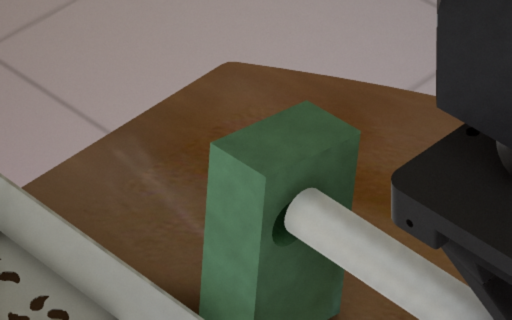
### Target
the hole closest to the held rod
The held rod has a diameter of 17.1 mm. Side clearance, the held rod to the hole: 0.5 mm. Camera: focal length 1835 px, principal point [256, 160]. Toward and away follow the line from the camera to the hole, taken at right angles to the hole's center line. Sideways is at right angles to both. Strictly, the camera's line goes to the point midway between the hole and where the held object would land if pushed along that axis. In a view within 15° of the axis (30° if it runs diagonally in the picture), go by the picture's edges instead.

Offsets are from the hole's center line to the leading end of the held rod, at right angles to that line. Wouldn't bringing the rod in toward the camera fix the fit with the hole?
No

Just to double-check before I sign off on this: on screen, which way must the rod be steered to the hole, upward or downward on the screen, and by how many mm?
Downward, 5.5 mm
